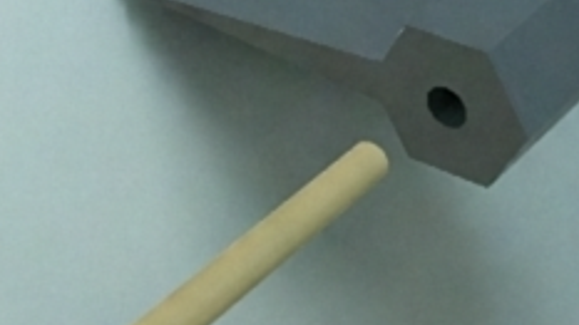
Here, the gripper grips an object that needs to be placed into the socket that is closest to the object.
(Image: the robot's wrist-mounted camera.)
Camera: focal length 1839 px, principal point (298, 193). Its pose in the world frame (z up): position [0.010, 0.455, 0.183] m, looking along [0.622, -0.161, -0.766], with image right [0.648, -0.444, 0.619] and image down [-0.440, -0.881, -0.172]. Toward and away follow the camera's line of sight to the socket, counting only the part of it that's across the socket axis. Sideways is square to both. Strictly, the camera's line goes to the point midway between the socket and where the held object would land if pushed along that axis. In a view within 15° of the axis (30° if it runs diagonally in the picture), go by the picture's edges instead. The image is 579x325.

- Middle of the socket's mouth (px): (446, 107)
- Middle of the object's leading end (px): (371, 160)
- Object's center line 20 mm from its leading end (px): (257, 254)
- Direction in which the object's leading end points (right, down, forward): [0.57, -0.47, 0.67]
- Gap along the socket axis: 0.0163 m
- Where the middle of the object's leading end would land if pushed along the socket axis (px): (458, 84)

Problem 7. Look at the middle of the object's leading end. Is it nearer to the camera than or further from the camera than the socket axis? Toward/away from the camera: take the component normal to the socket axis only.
Nearer

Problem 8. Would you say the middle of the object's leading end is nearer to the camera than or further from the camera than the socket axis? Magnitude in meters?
0.0038 m nearer

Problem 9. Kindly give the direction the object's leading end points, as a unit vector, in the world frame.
[1.00, 0.05, -0.08]

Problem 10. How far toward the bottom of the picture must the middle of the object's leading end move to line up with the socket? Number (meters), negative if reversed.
0.0010

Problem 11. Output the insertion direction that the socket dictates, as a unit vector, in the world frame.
[1.00, 0.09, 0.00]

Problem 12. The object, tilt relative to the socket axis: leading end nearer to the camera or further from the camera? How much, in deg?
5° further

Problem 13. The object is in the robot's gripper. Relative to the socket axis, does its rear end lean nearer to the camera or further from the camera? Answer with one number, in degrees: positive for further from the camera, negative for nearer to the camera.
-5
